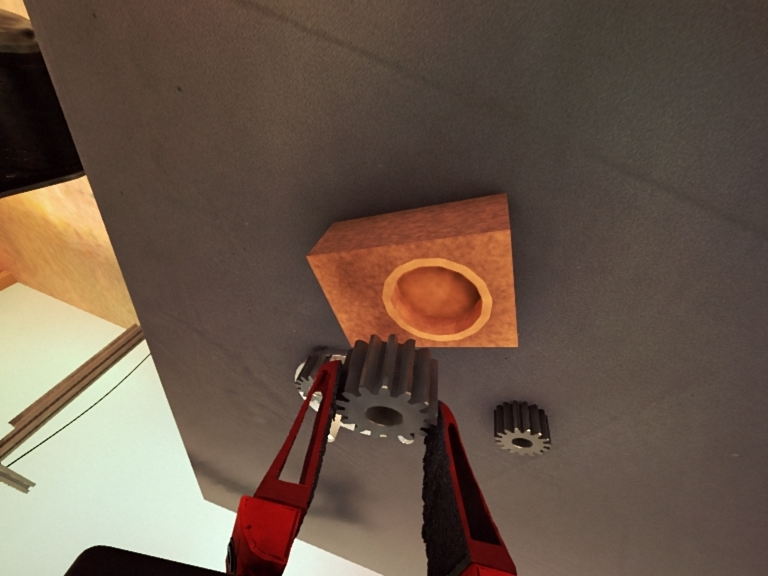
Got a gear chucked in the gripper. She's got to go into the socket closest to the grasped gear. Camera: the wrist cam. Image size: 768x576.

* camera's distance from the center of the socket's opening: 16.4 cm
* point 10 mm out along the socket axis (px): (432, 316)
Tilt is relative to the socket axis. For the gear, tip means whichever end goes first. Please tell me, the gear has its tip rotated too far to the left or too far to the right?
Too far to the left.
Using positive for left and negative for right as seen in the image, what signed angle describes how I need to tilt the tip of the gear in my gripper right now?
-7°
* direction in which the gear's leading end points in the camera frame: [0.15, -0.64, 0.76]
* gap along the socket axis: 37.2 mm
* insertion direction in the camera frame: [0.26, -0.62, 0.74]
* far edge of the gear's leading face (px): (386, 388)
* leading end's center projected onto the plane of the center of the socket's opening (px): (408, 309)
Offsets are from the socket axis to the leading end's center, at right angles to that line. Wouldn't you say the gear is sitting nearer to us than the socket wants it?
No
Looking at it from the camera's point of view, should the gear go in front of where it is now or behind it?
front
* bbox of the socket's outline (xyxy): [390, 266, 482, 335]
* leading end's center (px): (391, 364)
